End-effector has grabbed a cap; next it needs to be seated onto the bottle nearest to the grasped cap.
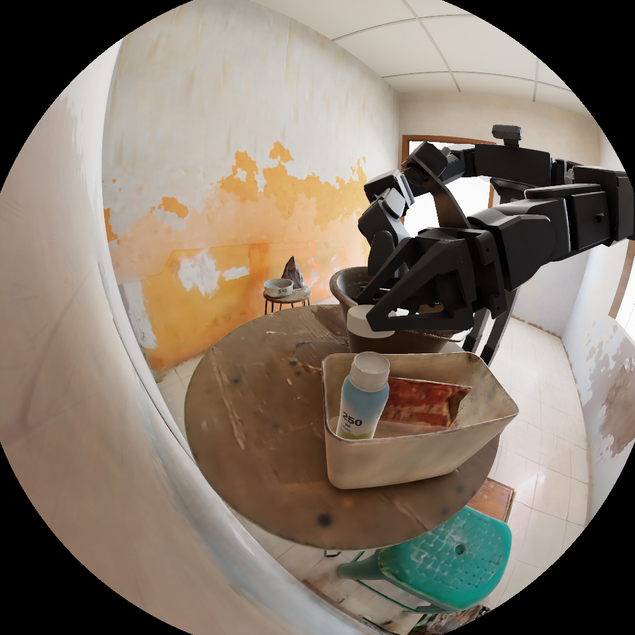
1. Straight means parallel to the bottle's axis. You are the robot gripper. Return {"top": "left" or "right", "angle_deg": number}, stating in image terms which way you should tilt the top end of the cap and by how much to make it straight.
{"top": "right", "angle_deg": 4}
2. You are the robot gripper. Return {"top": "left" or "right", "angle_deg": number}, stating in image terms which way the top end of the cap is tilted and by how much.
{"top": "left", "angle_deg": 4}
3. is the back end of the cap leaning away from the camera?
yes
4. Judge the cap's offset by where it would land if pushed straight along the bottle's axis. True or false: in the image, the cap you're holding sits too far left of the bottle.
True
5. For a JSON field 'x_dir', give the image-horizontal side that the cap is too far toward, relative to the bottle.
left
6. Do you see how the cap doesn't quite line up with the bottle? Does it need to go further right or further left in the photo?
It needs to go further right.
